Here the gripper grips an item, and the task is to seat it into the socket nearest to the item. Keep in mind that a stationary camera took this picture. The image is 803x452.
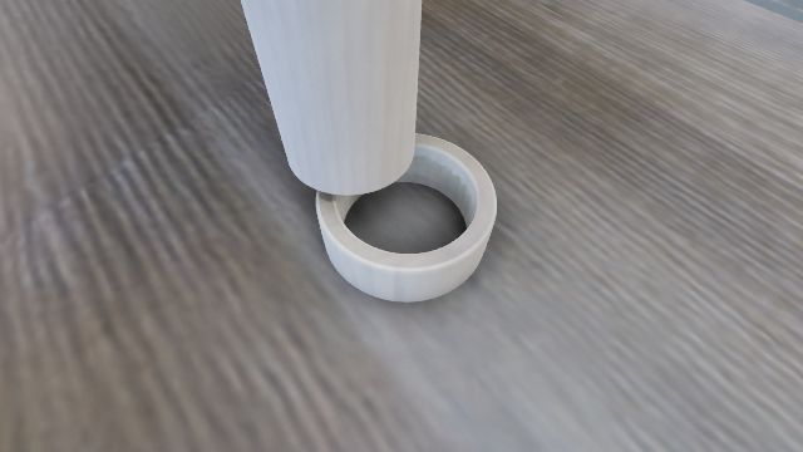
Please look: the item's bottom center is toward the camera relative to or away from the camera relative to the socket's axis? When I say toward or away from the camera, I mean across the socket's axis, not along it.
away
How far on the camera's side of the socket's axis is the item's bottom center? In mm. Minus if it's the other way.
-10.8
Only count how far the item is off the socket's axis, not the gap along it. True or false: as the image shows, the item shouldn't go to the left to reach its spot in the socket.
True
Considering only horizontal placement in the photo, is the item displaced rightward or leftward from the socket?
It's displaced leftward.
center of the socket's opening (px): (406, 191)
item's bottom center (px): (351, 148)
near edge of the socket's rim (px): (412, 253)
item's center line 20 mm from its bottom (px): (342, 71)
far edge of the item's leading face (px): (352, 109)
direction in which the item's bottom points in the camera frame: [-0.02, 0.60, 0.80]
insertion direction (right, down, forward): [-0.02, 0.58, 0.81]
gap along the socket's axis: 4.0 mm
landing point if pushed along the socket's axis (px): (352, 160)
